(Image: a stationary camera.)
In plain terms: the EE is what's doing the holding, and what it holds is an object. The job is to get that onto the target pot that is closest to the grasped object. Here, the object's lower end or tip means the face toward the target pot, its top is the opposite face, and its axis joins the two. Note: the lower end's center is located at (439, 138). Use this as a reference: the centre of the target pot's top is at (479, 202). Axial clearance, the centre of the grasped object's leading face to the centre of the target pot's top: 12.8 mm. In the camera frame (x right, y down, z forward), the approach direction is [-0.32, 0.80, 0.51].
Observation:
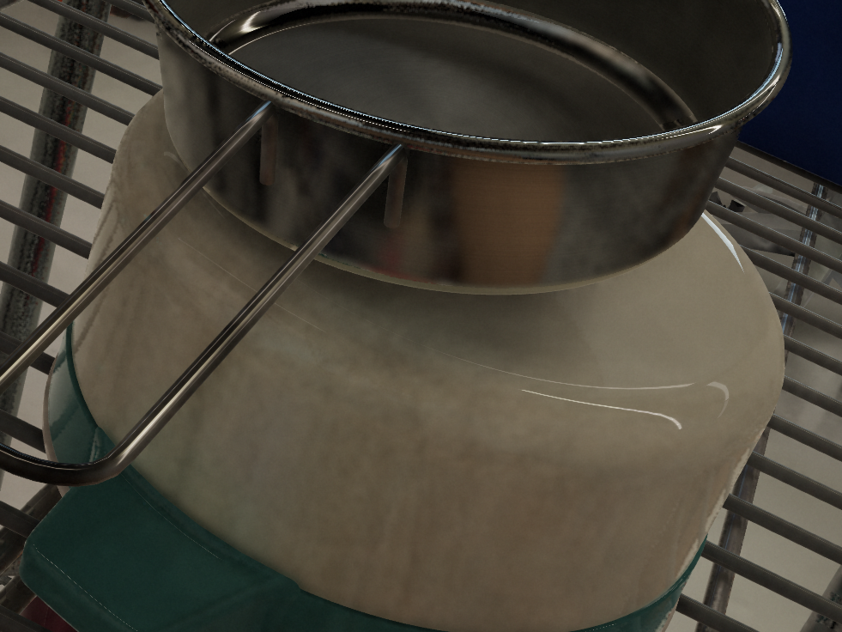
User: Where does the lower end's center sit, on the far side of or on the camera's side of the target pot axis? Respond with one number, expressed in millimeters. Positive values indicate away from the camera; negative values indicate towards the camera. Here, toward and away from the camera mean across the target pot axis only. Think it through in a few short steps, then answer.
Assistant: Lower end at (439, 138), target pot at (479, 202)
Gap along the axis ≈ 12.8 mm
Pushed straight on, it lands at (415, 205)
Its miss has a component of 25.7 px towards the camera
Scale that way ≈ 2.64 px/mm
Offset = 25.7 / 2.64 = 9.7 mm
Answer: -9.7

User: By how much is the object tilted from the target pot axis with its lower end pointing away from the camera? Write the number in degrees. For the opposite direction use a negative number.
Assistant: 7

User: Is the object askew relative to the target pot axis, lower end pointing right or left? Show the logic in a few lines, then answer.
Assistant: Lower end at (439, 138)
20 mm back along its center line: (459, 27)
If it were straight, that would be at (481, 27)
The difference has a component of 20.9 px left
At about 6.5 px/mm, that's 20.9 / 6.5 = 3.2 mm
Its top leans asin(3.2 / 20) = 9° that way, so its lower end points right
Answer: right

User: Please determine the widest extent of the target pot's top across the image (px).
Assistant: 649

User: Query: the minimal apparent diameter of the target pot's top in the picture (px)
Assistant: 286

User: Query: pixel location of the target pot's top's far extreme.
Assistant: (517, 90)
